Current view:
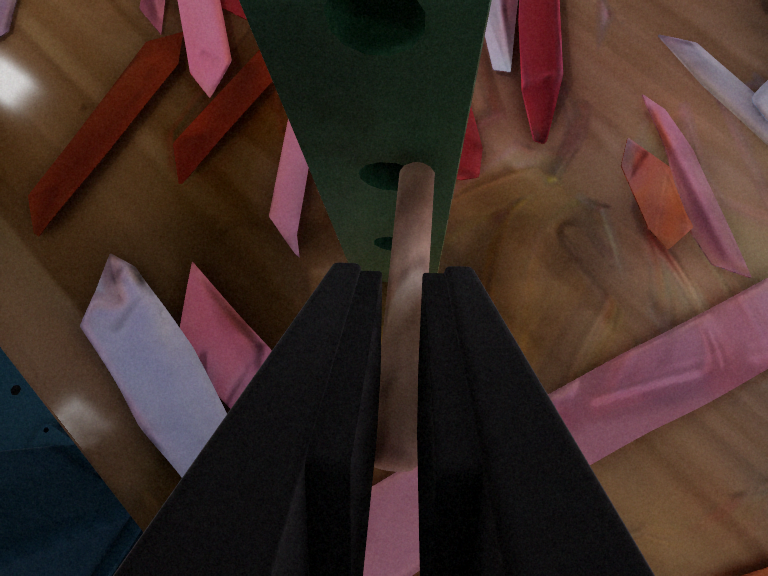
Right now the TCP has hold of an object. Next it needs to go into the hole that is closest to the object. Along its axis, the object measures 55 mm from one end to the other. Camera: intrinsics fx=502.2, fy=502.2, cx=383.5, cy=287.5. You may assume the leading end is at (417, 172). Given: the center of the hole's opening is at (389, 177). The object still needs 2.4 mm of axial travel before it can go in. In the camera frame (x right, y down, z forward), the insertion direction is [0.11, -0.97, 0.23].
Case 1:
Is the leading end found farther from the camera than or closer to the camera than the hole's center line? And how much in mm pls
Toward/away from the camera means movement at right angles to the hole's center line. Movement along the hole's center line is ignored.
8 mm closer

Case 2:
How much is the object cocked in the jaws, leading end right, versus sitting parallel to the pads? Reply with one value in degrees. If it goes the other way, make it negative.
3

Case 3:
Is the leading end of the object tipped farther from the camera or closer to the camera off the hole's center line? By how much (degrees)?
15° farther

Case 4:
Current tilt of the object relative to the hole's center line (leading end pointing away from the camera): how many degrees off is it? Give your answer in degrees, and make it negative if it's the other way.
15

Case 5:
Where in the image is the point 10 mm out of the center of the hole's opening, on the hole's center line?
(384, 221)

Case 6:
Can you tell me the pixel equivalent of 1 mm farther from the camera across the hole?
2.1

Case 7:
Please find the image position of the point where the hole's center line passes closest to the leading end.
(388, 187)

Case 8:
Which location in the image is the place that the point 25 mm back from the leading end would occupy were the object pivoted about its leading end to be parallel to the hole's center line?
(404, 297)

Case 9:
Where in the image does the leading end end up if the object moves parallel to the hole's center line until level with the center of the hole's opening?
(418, 161)

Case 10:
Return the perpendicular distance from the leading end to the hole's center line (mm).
10
